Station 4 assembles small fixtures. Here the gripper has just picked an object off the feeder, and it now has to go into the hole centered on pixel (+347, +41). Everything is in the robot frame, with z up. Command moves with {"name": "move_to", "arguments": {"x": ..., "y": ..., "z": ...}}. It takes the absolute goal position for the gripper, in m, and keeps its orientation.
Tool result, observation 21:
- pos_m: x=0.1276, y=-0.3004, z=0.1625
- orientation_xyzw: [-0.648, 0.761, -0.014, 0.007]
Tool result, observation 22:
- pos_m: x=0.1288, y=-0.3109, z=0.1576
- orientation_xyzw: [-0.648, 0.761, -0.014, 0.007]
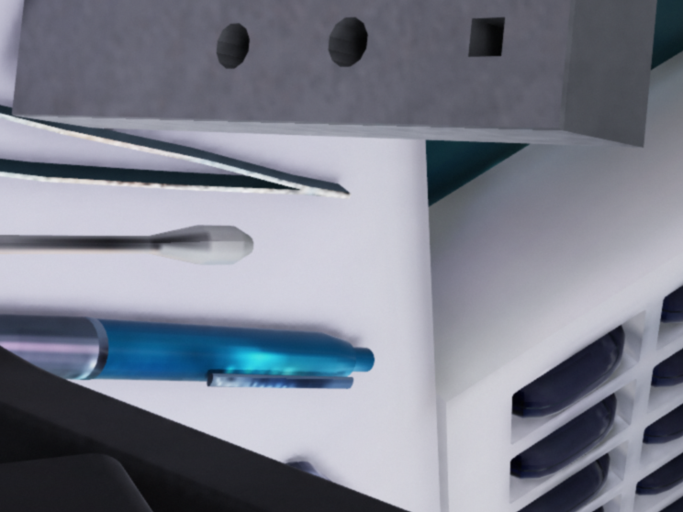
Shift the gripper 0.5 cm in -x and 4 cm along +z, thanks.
{"name": "move_to", "arguments": {"x": 0.1238, "y": -0.3109, "z": 0.1976}}
